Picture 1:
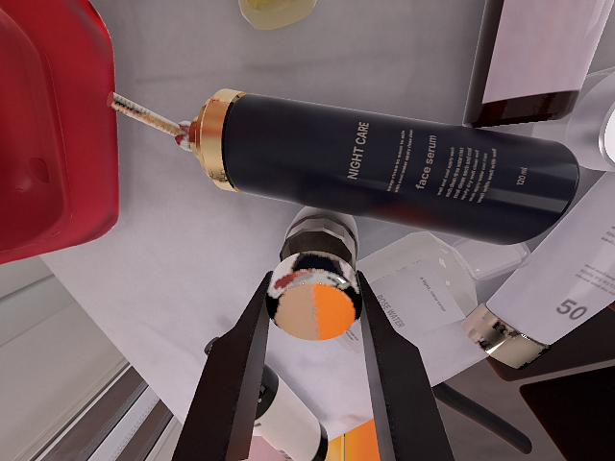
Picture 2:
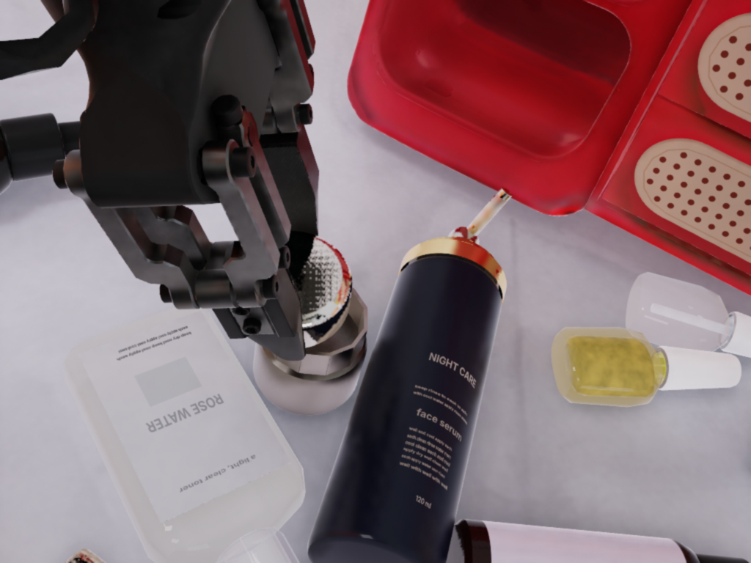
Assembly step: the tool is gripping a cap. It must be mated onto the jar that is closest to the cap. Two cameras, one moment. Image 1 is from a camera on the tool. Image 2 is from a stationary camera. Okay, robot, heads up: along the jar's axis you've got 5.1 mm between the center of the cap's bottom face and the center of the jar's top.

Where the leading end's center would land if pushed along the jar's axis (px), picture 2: x=290, y=307
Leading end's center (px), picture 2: x=291, y=298
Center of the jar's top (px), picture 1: x=316, y=263

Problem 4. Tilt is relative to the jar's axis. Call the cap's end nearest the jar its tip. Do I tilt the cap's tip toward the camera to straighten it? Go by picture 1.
No.
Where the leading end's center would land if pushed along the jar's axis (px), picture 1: x=315, y=280
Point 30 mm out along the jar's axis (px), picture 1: x=305, y=313

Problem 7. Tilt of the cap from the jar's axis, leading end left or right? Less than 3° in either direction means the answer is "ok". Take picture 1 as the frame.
Left

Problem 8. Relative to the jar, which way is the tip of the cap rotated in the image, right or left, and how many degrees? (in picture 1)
Left, 8 degrees
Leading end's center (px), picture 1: x=314, y=287
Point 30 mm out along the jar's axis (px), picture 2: x=330, y=256
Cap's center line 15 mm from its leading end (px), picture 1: x=313, y=314
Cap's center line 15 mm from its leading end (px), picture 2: x=292, y=273
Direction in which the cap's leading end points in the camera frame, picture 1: [0.05, -0.47, 0.88]
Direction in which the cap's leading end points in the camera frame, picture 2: [-0.10, 0.55, 0.83]
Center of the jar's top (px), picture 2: x=318, y=313
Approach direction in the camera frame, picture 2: [-0.18, 0.63, 0.75]

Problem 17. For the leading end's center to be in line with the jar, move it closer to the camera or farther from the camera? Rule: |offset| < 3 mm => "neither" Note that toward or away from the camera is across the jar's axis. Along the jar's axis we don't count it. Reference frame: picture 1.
Closer

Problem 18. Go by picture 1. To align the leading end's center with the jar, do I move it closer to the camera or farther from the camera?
Closer
